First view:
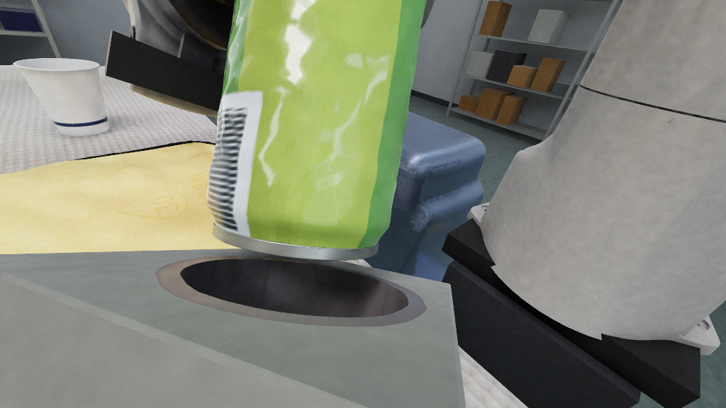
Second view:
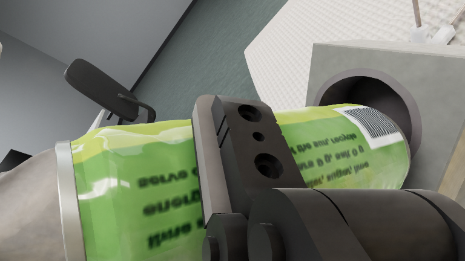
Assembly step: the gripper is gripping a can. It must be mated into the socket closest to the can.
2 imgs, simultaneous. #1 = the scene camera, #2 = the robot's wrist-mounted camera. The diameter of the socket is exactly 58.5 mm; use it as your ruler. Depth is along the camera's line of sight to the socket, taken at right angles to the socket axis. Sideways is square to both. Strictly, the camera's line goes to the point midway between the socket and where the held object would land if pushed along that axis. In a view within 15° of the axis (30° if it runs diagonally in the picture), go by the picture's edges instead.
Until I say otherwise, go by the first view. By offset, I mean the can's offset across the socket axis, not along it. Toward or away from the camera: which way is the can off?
Away from the camera
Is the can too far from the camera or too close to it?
Too far from the camera, by 14.8 mm.
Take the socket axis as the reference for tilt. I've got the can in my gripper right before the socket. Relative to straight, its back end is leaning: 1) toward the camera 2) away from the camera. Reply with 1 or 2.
1
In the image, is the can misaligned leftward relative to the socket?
Yes
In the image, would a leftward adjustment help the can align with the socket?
No
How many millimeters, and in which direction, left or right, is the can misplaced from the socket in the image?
3.3 mm, left
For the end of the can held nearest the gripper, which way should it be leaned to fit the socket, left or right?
right
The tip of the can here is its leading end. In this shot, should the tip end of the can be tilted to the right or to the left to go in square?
It should be tilted to the left.
